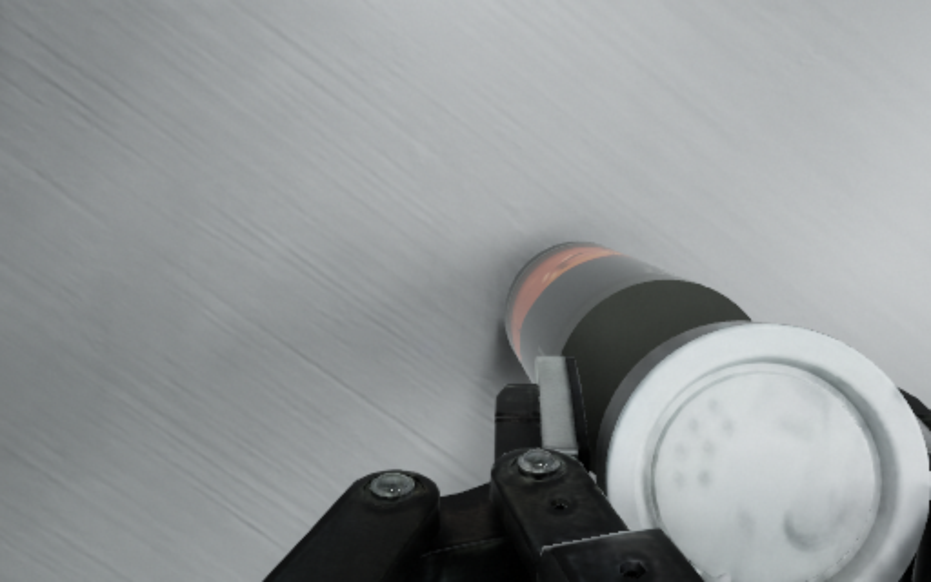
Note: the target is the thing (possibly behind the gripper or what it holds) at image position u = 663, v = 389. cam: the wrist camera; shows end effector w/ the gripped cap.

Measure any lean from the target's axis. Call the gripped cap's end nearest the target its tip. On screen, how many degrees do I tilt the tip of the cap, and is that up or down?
7.9°, up

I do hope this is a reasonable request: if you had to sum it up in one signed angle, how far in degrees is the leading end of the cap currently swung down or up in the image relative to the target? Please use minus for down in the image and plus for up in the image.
-7.9°

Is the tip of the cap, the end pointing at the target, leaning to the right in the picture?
Yes

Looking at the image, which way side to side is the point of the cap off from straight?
Right
